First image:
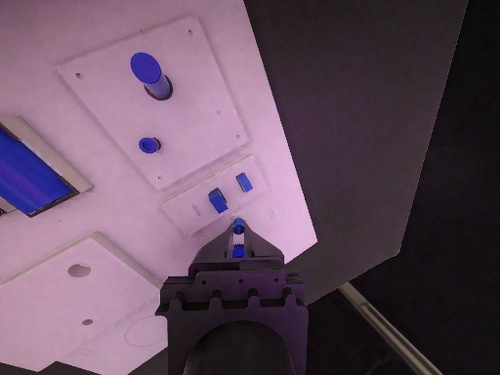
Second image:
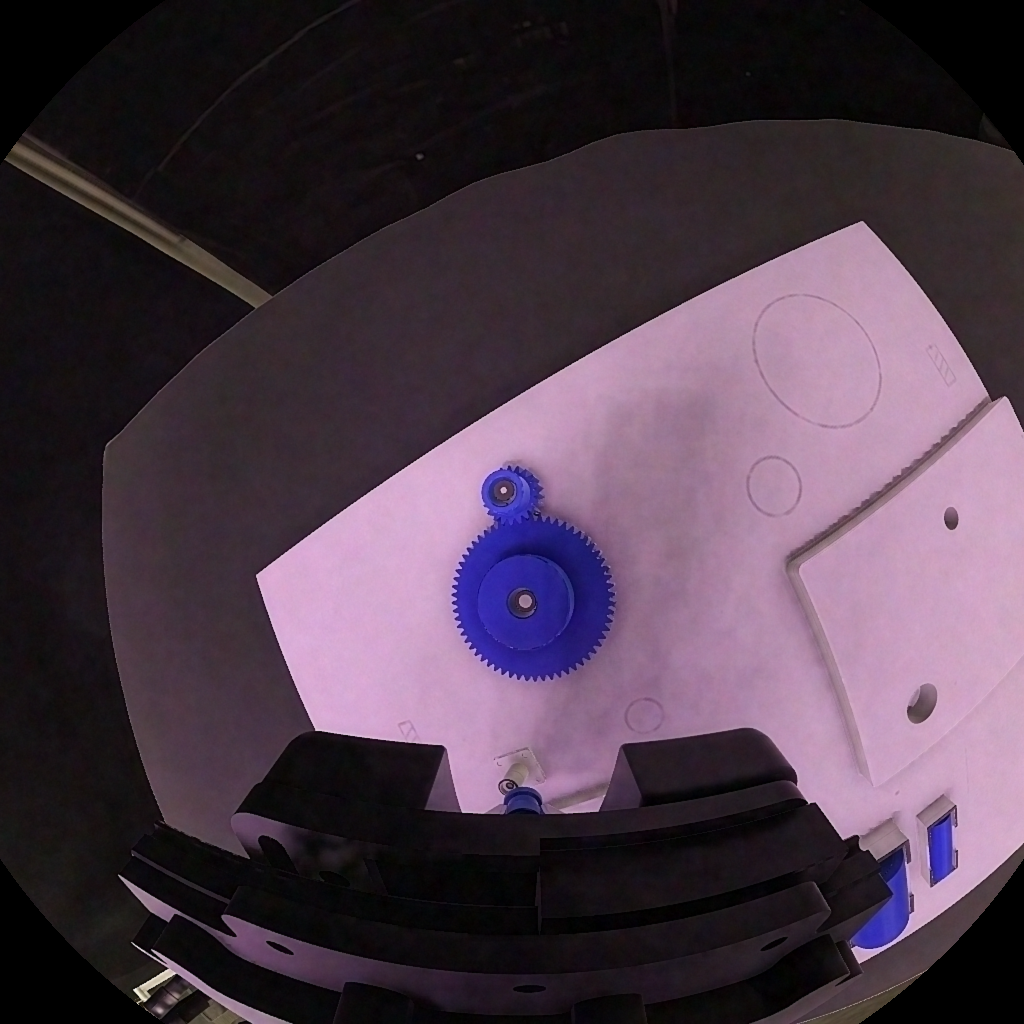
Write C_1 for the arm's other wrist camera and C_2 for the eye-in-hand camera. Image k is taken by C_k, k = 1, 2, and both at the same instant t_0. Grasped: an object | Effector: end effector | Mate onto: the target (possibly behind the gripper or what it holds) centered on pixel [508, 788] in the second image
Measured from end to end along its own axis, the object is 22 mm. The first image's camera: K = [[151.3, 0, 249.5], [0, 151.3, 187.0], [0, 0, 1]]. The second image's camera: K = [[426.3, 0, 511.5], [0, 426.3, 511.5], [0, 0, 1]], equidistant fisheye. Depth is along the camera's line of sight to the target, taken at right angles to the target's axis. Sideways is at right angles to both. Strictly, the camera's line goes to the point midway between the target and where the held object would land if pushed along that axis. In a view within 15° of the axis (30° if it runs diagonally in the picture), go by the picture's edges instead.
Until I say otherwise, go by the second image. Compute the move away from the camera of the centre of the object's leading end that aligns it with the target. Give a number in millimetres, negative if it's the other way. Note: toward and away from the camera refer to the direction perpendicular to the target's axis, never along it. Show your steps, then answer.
The second image: leading end at (523, 801), target at (508, 788)
The first image: leading end at (238, 222), target at (243, 223)
Let g be the gap along the axis, d the offset away from the second image's camera, and s the offset to the right in the second image
s ≈ 7.6 mm
In the second image it looks 1.7 mm out along the axis: 0.58 g + 0.81 d - 0.03 s = 1.7
In the first image it looks -2.9 mm out along the axis: 0.6 g - 0.51 d - 0.61 s = -2.9
Solving: g = 3.1 mm, d = 0.2 mm
Final answer: -0.2

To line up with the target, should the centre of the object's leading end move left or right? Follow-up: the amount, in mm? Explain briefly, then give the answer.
Leading end at (523, 801), target at (508, 788)
Gap along the axis ≈ 3.0 mm
Pushed straight on, it lands at (525, 797)
Its miss has a component of 19.3 px right
Scale that way ≈ 2.55 px/mm
Offset = 19.3 / 2.55 = 7.6 mm
Final answer: 7.6 mm left

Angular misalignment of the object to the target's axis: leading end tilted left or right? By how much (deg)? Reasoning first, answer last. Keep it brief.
Leading end at (523, 801)
10 mm back along its center line: (523, 815)
If it were straight, that would be at (515, 814)
The difference has a component of 6.8 px right
At about 2.74 px/mm, that's 6.8 / 2.74 = 2.5 mm
Its rear end leans asin(2.5 / 10) = 14° that way, so its leading end points left
Final answer: 14 degrees left
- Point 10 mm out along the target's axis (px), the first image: (245, 227)
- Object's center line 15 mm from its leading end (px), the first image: (238, 229)
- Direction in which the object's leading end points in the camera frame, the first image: [-0.07, -0.33, 0.94]
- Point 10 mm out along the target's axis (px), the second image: (500, 801)
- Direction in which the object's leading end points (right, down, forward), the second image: [0.02, 0.09, 1.00]
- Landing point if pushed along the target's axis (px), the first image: (238, 221)

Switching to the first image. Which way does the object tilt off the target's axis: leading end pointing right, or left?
Right
